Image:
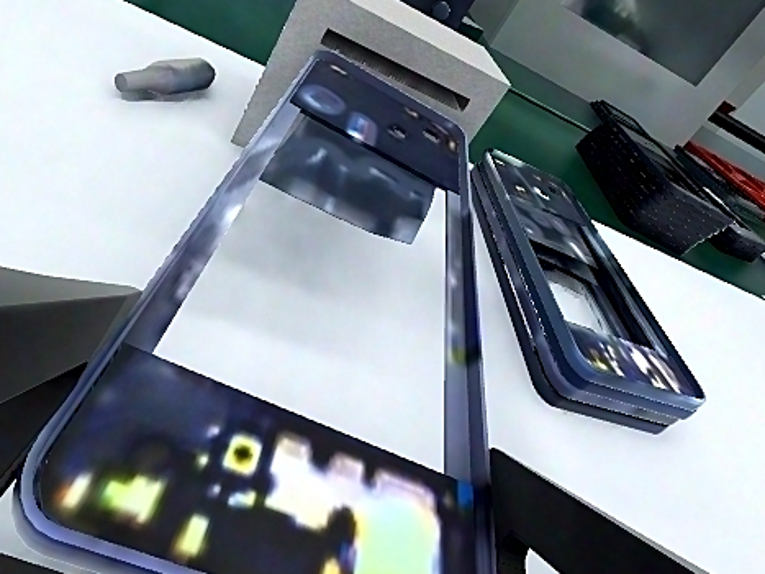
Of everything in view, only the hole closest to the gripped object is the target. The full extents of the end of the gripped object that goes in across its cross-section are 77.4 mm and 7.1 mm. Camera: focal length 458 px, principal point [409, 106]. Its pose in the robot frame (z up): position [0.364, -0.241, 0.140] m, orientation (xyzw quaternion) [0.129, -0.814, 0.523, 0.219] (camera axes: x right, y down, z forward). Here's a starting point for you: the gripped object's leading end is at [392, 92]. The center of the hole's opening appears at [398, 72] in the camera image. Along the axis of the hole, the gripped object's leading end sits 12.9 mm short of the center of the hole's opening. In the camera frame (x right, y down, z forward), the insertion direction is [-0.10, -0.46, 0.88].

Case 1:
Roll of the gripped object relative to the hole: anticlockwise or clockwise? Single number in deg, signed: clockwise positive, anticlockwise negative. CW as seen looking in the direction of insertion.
1
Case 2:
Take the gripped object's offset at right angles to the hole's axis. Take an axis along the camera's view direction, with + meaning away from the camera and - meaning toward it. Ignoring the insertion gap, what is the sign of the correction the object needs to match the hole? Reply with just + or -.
-
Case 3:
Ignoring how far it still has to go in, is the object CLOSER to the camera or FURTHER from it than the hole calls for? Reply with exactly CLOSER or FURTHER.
FURTHER
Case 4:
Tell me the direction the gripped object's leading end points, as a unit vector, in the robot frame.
[-0.06, -0.99, 0.09]
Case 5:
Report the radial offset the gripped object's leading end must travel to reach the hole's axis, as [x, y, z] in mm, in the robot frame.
[-1.5, -0.1, 5.6]
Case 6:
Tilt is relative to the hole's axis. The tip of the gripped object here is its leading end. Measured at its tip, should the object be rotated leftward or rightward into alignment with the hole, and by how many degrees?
Leftward, 10°
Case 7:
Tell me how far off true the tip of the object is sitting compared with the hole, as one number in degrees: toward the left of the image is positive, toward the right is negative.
-10°
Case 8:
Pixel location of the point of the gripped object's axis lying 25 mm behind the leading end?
[385, 119]
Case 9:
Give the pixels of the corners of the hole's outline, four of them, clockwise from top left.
[327, 27], [471, 99], [462, 112], [319, 43]
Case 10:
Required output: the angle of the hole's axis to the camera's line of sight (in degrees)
24°
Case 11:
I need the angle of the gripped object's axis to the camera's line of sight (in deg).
27°
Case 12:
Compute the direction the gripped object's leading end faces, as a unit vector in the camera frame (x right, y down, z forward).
[0.07, -0.46, 0.88]
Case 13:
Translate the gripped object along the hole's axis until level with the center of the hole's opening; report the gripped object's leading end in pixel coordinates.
[390, 81]
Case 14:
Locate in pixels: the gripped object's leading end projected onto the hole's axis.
[401, 84]
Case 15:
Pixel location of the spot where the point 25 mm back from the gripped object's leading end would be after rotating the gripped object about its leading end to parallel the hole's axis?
[396, 119]
